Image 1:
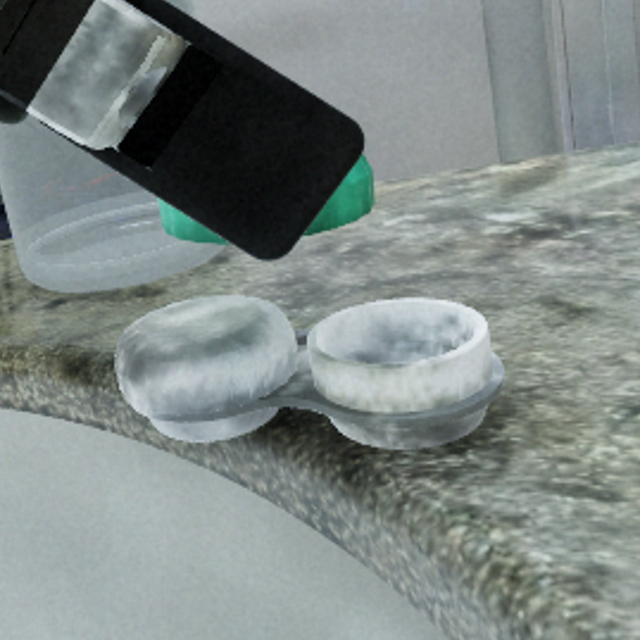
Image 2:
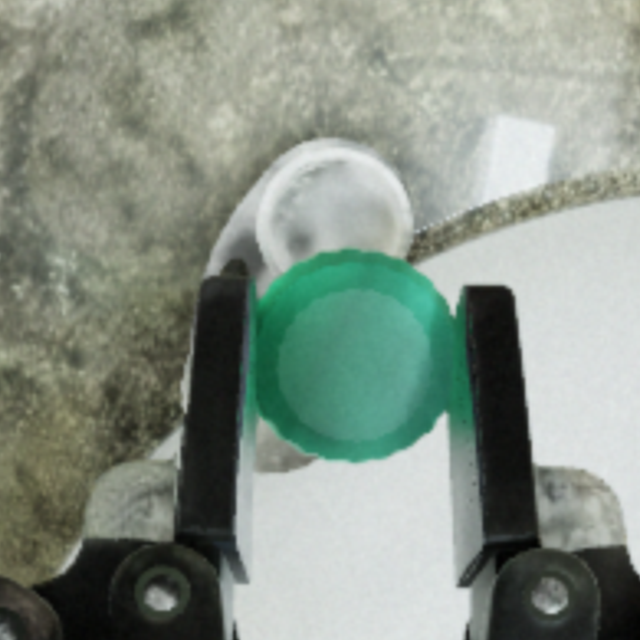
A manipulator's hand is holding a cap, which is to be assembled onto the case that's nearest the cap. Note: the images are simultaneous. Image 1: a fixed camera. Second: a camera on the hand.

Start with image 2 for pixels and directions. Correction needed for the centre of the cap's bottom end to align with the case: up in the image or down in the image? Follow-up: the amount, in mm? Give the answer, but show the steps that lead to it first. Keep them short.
Leading end at x=351, y=352, case at x=334, y=226
Gap along the axis ≈ 22.8 mm
Pushed straight on, it lands at x=343, y=319
Its miss has a component of 93.0 px down in the image
Scale that way ≈ 5.69 px/mm
Offset = 93.0 / 5.69 = 16.3 mm
So: up, 16.3 mm
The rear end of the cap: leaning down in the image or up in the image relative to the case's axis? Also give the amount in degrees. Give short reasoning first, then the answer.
Leading end at x=351, y=352
10 mm back along its center line: x=355, y=366
If it were straight, that would be at x=355, y=370
The difference has a component of 4.2 px up in the image
At about 6.91 px/mm, that's 4.2 / 6.91 = 0.6 mm
Its rear end leans asin(0.6 / 10) = 3° that way, so its leading end points down in the image
So: up, 3 degrees
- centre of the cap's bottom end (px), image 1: x=265, y=214
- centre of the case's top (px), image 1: x=393, y=329
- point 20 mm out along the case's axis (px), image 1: x=375, y=209
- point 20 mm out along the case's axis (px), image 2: x=340, y=241
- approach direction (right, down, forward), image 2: [-0.01, -0.20, 0.98]
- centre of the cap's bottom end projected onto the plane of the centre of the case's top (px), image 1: x=290, y=350
